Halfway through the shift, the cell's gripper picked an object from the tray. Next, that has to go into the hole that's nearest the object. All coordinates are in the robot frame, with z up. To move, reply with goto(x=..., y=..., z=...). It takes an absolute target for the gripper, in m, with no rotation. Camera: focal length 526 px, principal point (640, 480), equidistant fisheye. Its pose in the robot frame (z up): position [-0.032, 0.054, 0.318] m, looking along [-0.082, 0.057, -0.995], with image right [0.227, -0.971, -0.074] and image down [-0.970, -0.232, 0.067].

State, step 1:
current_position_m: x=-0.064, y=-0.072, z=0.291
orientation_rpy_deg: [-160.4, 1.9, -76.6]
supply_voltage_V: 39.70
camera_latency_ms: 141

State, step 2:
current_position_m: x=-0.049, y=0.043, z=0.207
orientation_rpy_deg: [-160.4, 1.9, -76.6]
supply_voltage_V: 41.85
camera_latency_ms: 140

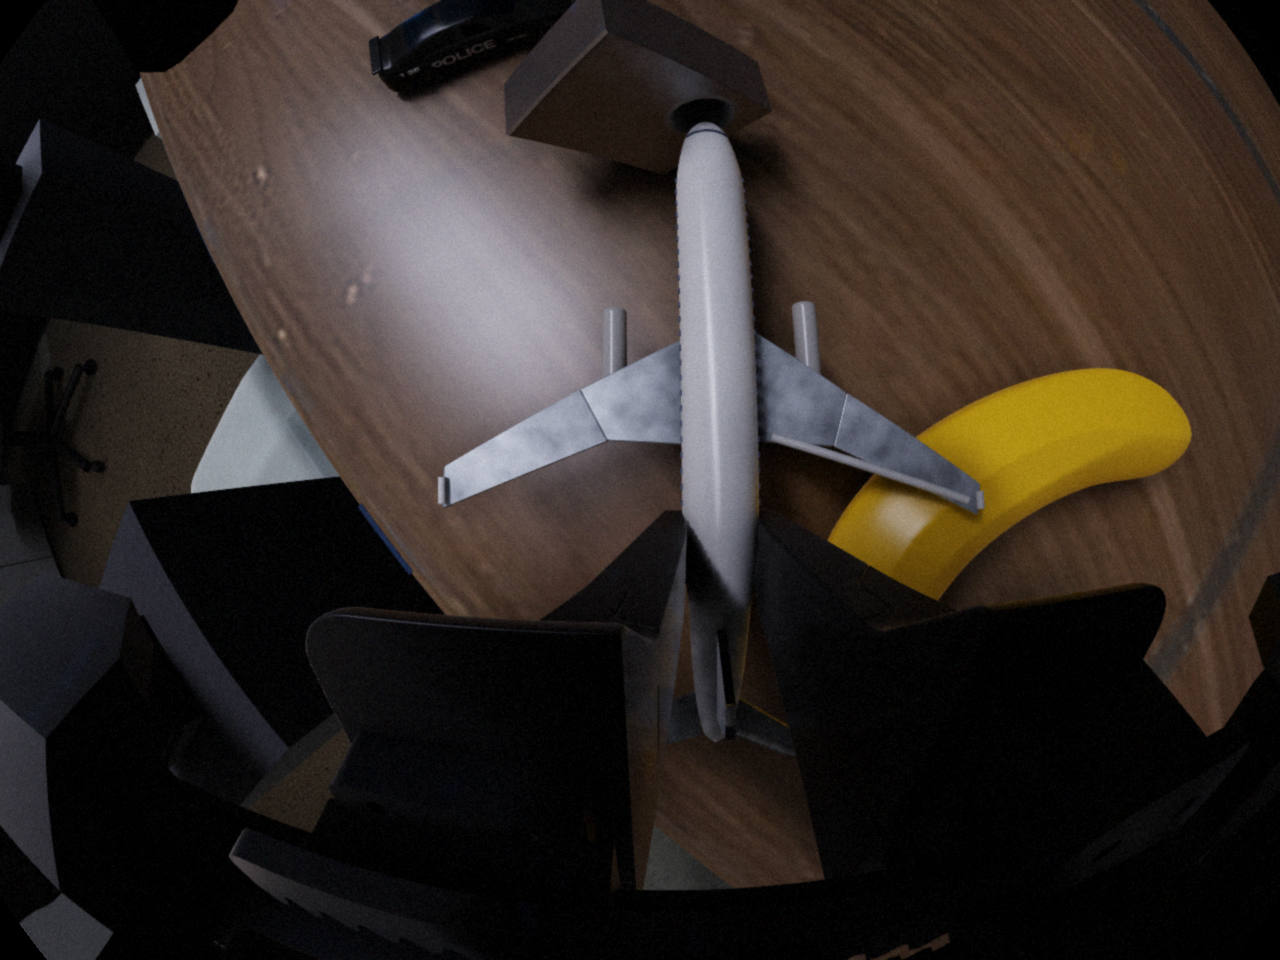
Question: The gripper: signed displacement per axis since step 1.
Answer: x=0.015, y=0.115, z=-0.084
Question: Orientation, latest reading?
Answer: [-160.4, 1.9, -76.6]
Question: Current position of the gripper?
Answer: x=-0.049, y=0.043, z=0.207
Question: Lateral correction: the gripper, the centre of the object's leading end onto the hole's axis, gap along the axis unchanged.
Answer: goto(x=-0.049, y=0.043, z=0.207)
